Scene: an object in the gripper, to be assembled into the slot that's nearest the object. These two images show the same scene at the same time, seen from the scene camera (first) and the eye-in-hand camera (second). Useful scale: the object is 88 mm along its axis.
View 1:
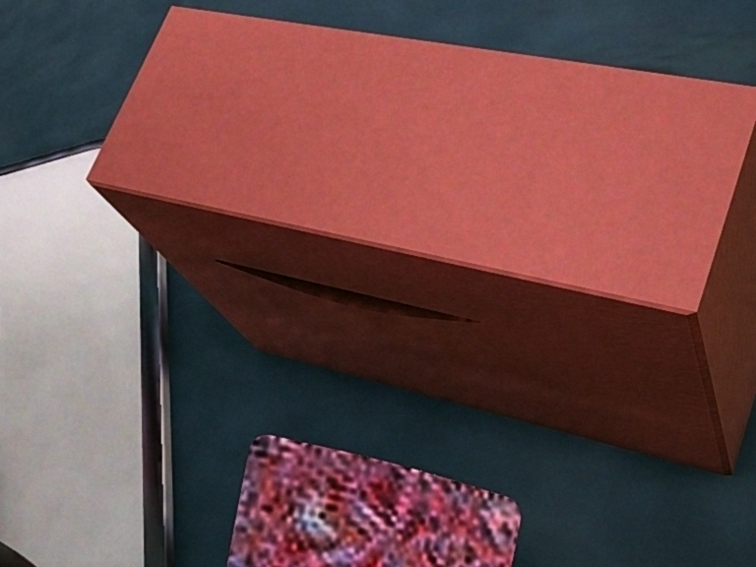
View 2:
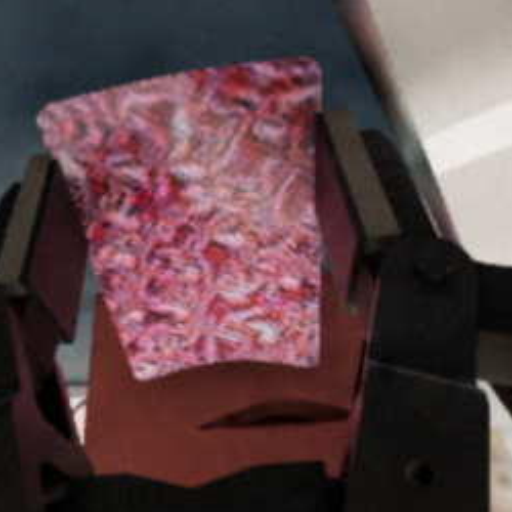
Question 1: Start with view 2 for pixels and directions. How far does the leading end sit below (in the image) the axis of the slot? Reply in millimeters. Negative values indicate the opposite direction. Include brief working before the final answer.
Leading end at (225, 367), slot at (281, 411)
Gap along the axis ≈ 27.2 mm
Pushed straight in, it lands at (230, 392)
Its miss has a component of 21.2 px up in the image
Scale that way ≈ 2.86 px/mm
Offset = 21.2 / 2.86 = 7.4 mm
Answer: -7.4
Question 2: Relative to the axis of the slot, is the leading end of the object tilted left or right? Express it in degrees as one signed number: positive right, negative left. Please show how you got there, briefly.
Leading end at (225, 367)
50 mm back along its center line: (201, 236)
If it were straight, that would be at (211, 292)
The difference has a component of 9.7 px left
At about 4.31 px/mm, that's 9.7 / 4.31 = 2.3 mm
Its tail end leans asin(2.3 / 50) = 3° that way, so its leading end points right
Answer: 3
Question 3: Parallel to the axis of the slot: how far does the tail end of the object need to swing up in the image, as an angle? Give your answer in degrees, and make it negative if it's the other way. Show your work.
Leading end at (225, 367)
50 mm back along its center line: (201, 236)
If it were straight, that would be at (211, 292)
The difference has a component of 63.9 px up in the image
At about 3.68 px/mm, that's 63.9 / 3.68 = 17.4 mm
Its tail end leans asin(17.4 / 50) = 20° that way, so its leading end points down in the image
Answer: -20
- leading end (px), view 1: (388, 463)
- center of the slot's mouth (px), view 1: (347, 298)
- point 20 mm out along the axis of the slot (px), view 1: (309, 391)
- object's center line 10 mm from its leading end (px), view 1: (377, 516)
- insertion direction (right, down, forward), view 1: [0.35, -0.88, 0.31]
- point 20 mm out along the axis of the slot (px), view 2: (283, 395)
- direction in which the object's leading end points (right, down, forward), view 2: [0.17, 0.77, 0.61]
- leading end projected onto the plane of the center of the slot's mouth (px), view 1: (437, 333)
